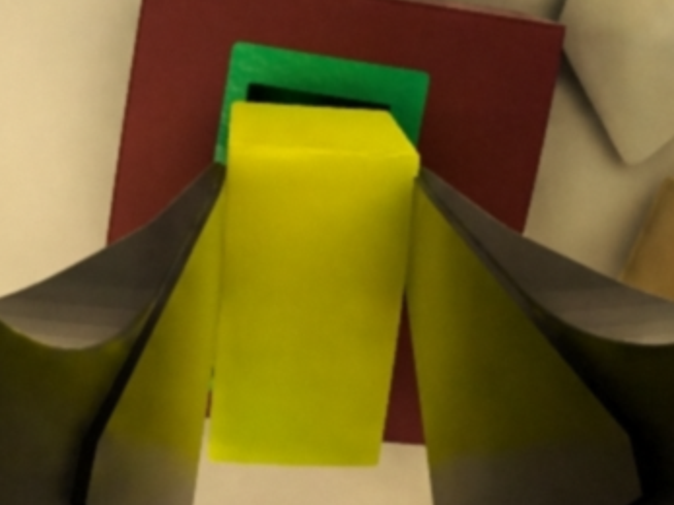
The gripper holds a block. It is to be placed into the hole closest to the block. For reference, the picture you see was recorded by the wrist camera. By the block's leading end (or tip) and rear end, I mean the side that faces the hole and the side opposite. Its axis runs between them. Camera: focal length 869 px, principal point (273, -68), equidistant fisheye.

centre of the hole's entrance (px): (299, 240)
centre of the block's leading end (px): (298, 251)
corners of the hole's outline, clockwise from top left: (246, 81), (404, 107), (347, 380), (200, 358)
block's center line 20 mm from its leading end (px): (304, 295)
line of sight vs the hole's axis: 20 degrees
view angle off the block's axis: 23 degrees
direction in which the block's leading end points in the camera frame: [-0.03, -0.02, 1.00]
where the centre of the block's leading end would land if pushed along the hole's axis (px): (298, 242)
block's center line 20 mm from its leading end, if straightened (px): (298, 292)

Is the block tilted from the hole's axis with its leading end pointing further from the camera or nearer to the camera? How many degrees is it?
2 degrees nearer

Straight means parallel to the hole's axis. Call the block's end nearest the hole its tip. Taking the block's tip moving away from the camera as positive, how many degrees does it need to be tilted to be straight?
2°

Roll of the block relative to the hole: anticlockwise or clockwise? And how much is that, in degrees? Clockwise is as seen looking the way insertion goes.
5 degrees anticlockwise

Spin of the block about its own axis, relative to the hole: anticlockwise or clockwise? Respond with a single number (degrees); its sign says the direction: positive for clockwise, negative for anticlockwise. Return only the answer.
-5

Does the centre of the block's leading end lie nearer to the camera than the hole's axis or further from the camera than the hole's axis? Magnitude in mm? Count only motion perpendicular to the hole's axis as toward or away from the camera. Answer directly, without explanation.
0.5 mm further

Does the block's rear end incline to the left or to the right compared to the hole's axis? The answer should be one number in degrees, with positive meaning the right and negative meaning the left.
+3

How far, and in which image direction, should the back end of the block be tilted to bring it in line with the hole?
3° to the left
